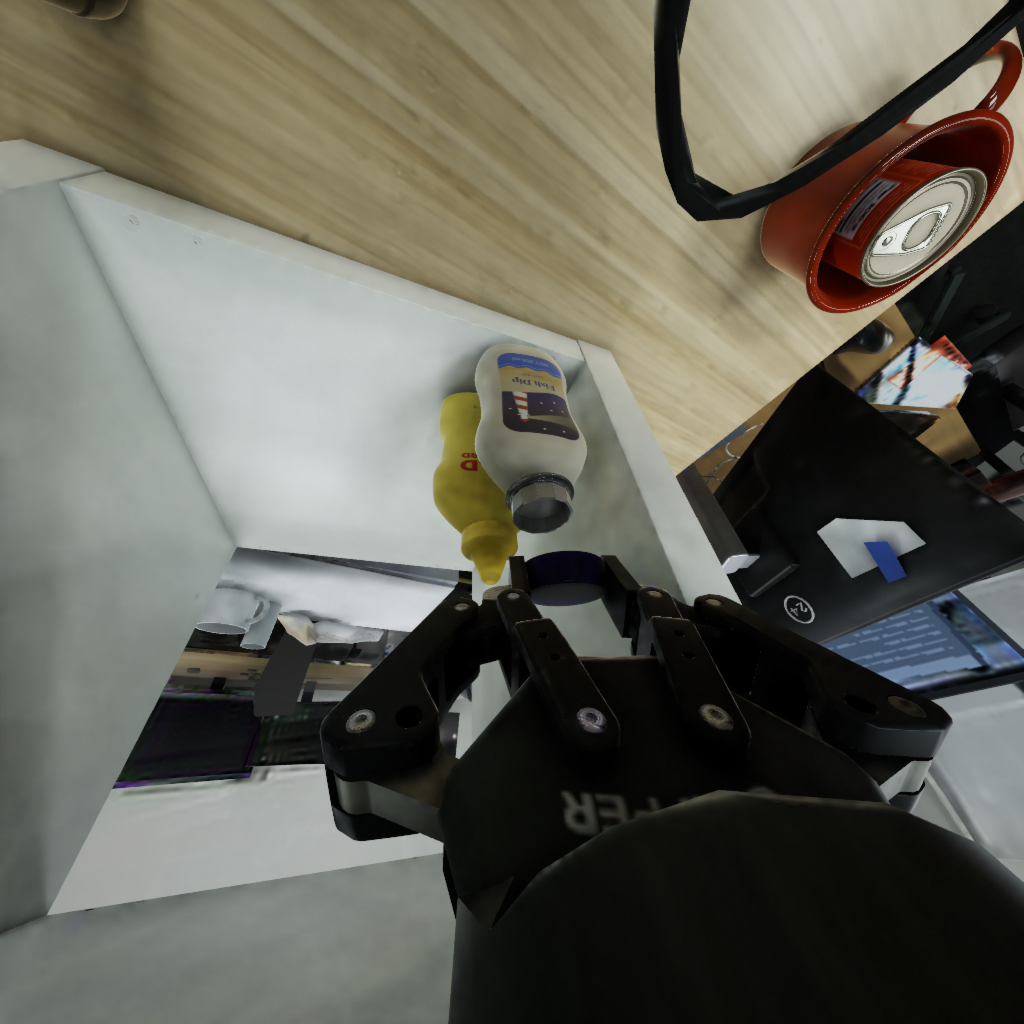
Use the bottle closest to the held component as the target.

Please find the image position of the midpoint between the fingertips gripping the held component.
(560, 572)
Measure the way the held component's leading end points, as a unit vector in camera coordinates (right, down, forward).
[-0.02, -0.86, 0.51]
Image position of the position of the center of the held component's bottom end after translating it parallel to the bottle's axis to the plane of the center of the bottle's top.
(551, 512)
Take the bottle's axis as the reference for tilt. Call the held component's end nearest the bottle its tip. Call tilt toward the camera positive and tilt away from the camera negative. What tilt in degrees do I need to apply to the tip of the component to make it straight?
-7°
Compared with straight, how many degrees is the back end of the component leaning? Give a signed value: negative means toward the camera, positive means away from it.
+7°
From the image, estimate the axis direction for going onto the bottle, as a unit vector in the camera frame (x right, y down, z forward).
[-0.07, -0.78, 0.62]
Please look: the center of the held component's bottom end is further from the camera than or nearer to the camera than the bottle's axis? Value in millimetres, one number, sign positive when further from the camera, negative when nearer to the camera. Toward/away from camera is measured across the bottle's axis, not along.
-2.6
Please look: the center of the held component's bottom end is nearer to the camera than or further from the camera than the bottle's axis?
nearer
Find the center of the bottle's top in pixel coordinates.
(542, 516)
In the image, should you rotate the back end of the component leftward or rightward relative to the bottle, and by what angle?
Rightward, 4°
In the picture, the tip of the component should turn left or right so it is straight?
left
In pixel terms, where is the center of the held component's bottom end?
(561, 567)
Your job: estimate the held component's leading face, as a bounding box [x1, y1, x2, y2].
[521, 550, 603, 580]
